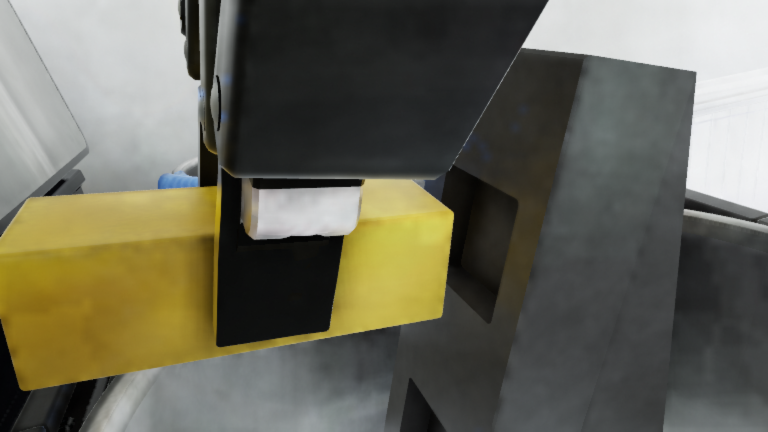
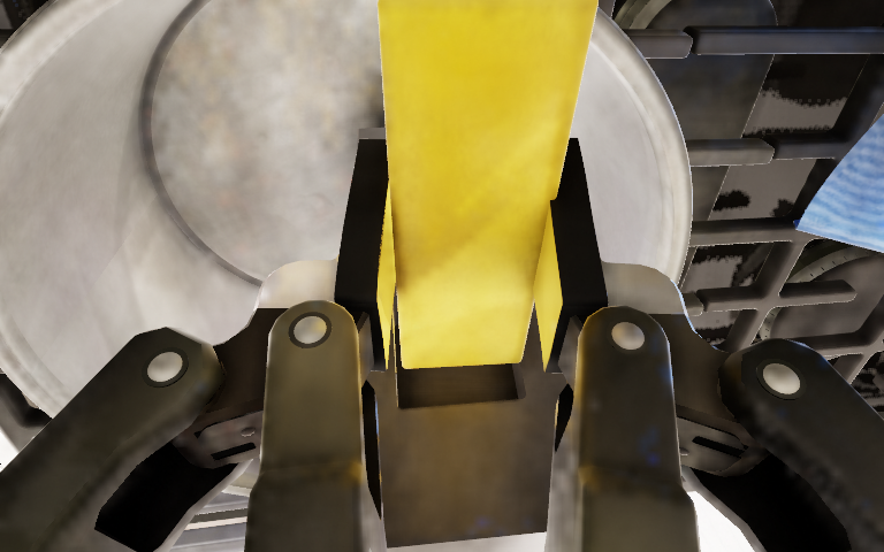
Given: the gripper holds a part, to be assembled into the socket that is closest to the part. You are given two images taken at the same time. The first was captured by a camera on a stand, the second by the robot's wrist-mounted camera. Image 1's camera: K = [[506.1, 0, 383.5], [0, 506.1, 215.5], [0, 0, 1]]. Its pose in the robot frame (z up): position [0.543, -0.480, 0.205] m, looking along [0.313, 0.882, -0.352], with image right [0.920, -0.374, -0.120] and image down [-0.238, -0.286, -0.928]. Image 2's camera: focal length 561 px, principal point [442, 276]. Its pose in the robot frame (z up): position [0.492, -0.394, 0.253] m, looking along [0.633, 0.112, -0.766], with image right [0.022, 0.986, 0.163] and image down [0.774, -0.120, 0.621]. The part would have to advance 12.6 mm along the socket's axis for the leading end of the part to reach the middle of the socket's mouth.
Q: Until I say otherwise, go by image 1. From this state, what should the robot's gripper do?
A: Tilt the part's back end 5° toward the top of the picture and 3° toward the viewer, pivoting on its leading end. Then guide it straight in.
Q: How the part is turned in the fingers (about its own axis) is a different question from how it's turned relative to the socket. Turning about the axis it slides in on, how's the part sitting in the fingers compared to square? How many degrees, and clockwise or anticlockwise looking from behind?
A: 6 degrees anticlockwise
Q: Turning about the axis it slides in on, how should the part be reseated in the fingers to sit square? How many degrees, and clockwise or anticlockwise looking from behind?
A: 6 degrees clockwise
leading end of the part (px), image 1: [423, 241]
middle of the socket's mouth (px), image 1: [467, 238]
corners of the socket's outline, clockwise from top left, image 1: [447, 161], [519, 200], [490, 326], [429, 266]
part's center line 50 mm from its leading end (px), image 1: [206, 266]
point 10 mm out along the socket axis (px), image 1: [432, 239]
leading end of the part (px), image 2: [457, 321]
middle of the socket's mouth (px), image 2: [455, 348]
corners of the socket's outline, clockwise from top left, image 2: [391, 304], [506, 295], [527, 398], [397, 409]
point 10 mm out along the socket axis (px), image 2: [457, 329]
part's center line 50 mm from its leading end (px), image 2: [467, 153]
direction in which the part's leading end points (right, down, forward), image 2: [-0.02, 0.67, 0.74]
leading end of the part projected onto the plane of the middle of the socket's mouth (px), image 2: [455, 347]
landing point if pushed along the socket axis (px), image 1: [467, 240]
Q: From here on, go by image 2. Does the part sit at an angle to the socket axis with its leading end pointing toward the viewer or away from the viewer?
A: toward
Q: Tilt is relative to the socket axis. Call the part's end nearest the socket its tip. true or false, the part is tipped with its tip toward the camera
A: true
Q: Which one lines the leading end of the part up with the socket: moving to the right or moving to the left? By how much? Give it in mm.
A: right, 0.1 mm
